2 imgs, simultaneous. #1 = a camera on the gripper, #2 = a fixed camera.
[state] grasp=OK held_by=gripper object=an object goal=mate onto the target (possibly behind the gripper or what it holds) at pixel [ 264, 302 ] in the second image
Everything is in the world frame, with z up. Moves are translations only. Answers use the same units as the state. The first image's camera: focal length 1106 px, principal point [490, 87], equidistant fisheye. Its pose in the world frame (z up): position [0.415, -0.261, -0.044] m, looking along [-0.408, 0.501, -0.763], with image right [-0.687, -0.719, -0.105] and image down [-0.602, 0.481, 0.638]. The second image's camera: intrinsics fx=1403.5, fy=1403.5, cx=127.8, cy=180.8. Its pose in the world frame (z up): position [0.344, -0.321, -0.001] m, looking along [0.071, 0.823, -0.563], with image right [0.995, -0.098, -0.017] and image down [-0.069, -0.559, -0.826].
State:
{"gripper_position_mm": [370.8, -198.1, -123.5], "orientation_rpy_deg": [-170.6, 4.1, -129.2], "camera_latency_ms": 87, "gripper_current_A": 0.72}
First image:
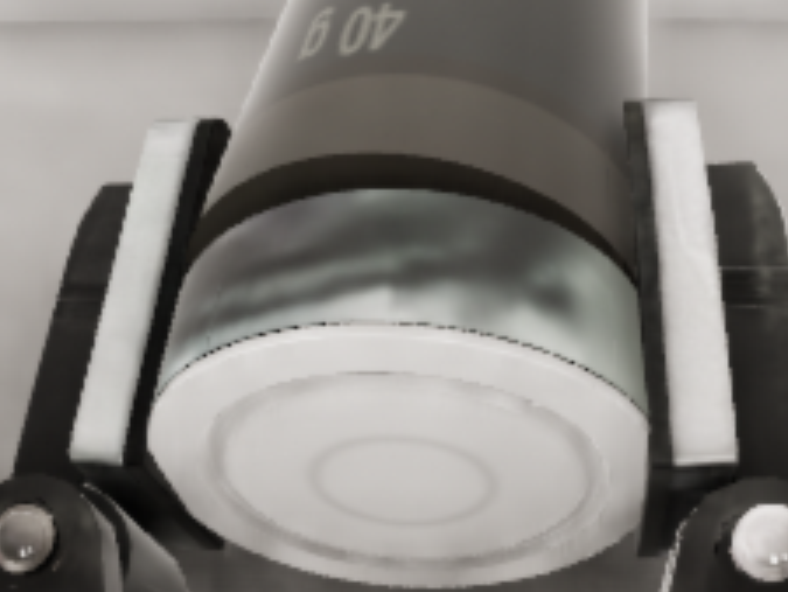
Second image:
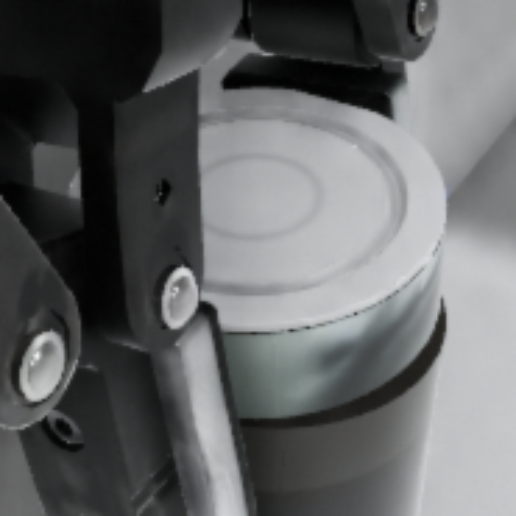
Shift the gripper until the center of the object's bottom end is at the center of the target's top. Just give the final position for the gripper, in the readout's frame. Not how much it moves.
[371.7, -198.5, -125.9]
